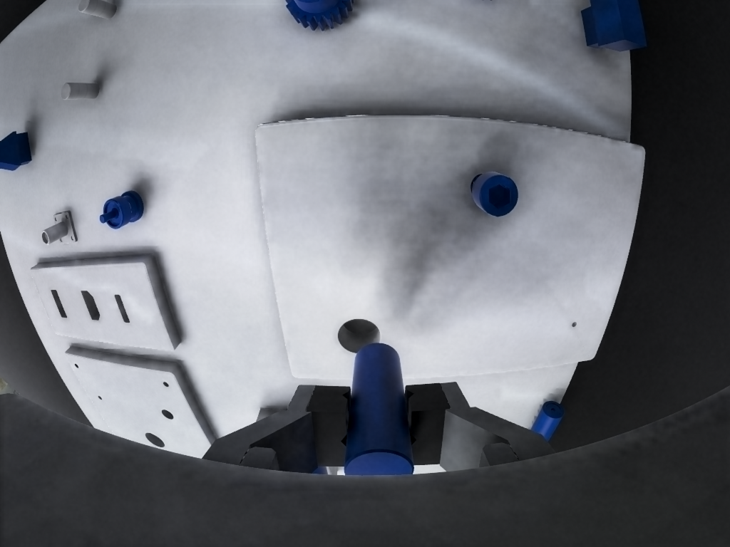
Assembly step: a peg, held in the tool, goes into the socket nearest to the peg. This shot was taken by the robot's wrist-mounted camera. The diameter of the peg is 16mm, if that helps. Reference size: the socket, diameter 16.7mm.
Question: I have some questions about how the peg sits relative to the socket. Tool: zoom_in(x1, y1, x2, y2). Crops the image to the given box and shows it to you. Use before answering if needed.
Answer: zoom_in(260, 287, 520, 547)
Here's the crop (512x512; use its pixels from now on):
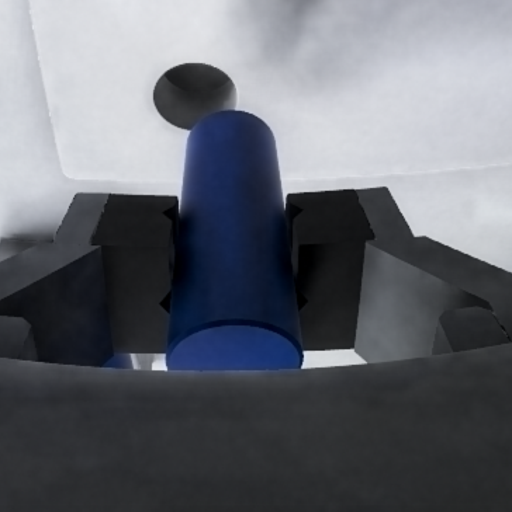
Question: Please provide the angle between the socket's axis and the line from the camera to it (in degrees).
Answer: 36
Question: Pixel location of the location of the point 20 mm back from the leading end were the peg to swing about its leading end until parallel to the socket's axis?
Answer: [231, 229]
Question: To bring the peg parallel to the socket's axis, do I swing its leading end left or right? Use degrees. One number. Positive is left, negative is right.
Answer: 0
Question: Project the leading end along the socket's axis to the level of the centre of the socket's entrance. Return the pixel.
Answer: [230, 95]
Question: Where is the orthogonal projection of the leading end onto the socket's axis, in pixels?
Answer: [192, 150]
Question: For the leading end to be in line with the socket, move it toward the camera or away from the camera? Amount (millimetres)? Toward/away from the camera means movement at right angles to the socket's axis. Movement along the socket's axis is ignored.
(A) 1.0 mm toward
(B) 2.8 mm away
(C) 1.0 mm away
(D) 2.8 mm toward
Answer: C
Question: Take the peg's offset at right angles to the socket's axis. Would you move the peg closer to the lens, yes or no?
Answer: No
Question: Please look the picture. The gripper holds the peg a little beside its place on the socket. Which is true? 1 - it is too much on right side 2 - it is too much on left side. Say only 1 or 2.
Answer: 1
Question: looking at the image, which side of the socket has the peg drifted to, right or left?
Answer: right
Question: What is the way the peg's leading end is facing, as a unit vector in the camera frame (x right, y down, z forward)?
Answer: [0.02, -0.29, 0.96]
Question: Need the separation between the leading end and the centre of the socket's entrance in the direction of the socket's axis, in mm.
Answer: 16.1
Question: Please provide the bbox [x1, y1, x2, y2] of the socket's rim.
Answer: [153, 63, 237, 130]
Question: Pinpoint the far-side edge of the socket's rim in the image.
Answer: [195, 130]
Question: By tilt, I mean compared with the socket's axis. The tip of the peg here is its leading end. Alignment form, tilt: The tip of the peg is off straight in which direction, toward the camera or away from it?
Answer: The tip is off straight by 8° away from the camera.
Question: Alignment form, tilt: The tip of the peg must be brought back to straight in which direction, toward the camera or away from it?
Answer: The tip must be brought back 8° toward the camera.
